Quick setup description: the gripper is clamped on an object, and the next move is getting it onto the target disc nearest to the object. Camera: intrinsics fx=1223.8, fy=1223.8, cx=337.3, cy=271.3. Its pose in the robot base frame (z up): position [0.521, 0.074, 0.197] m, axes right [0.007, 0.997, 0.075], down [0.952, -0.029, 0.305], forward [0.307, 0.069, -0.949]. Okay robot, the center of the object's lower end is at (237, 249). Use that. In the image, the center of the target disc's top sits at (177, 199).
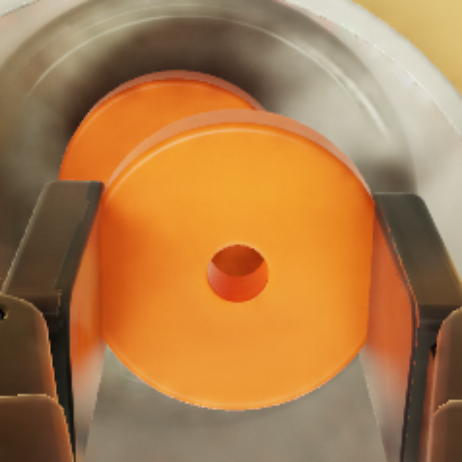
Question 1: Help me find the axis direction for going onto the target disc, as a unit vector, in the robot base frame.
[0.00, 0.00, -1.00]

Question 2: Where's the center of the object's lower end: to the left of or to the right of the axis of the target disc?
right

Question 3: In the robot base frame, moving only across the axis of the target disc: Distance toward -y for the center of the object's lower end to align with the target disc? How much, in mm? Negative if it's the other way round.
9.3

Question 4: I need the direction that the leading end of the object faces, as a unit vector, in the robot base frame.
[-0.01, -0.01, -1.00]

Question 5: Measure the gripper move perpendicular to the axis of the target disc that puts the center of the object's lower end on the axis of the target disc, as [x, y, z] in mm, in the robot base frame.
[1.7, -9.3, 0.0]

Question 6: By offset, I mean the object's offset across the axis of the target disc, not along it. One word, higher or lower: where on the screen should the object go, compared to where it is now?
lower

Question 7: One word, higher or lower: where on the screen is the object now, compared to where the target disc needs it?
higher

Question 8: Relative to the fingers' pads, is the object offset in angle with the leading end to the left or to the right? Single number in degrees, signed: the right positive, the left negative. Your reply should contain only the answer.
1

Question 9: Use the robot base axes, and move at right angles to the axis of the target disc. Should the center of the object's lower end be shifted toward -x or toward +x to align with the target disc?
+x

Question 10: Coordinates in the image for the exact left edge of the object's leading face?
(91, 252)

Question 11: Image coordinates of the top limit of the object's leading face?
(233, 105)

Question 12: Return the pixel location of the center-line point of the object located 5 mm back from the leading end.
(237, 261)

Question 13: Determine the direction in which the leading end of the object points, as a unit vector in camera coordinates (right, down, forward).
[-0.08, -0.31, 0.95]

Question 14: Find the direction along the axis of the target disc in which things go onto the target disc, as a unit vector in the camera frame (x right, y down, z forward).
[-0.07, -0.31, 0.95]

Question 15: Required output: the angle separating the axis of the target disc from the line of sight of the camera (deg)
15 deg

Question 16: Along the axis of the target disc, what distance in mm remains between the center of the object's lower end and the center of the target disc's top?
Hard to tell from nearly end-on: about 28 to 48 mm. A look from the side would settle it.

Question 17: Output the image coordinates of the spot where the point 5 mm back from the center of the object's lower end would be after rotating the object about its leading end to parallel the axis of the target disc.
(237, 260)

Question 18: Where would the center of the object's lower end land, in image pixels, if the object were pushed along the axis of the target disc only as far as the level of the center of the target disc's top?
(238, 187)
